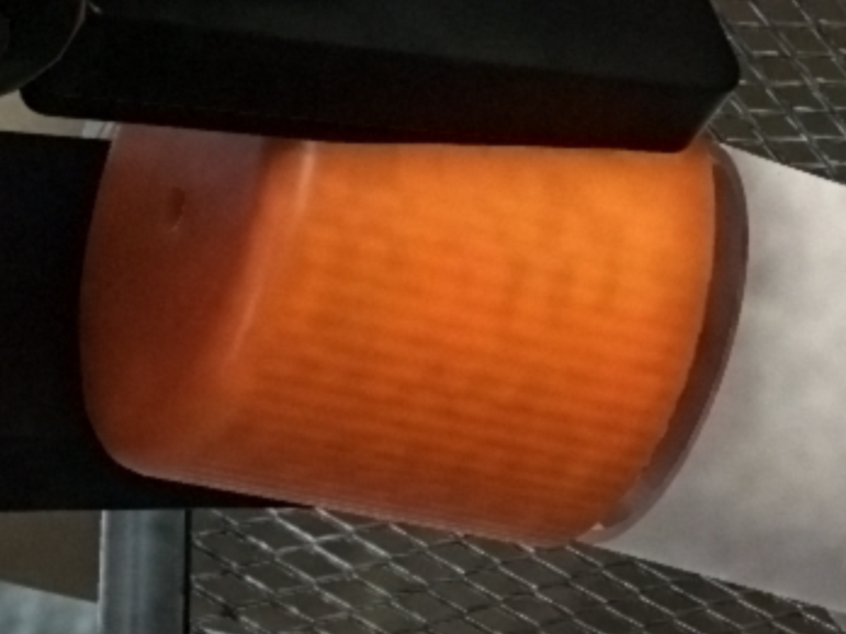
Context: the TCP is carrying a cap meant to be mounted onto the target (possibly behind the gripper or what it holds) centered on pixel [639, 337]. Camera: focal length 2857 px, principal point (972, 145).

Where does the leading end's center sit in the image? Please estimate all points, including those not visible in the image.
(586, 302)
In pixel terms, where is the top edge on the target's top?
(701, 135)
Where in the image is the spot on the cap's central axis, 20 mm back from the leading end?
(252, 225)
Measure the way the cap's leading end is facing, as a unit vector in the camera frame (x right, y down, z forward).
[0.80, 0.23, 0.56]
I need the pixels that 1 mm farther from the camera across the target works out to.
7.2
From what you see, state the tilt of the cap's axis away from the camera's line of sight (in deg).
63°
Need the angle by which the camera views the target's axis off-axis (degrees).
66°
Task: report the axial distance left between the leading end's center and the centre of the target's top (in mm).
3.8 mm
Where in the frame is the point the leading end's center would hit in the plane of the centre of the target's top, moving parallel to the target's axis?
(644, 319)
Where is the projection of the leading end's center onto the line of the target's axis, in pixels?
(580, 320)
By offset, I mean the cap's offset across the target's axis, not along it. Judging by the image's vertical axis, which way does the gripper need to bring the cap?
Down
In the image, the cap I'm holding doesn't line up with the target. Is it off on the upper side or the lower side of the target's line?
upper
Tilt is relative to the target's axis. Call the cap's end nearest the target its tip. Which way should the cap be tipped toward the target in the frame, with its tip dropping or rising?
dropping
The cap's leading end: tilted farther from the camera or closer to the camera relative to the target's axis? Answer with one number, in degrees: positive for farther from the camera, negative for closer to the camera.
4
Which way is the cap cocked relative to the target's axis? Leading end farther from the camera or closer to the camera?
farther
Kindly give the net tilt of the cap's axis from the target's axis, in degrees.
6°
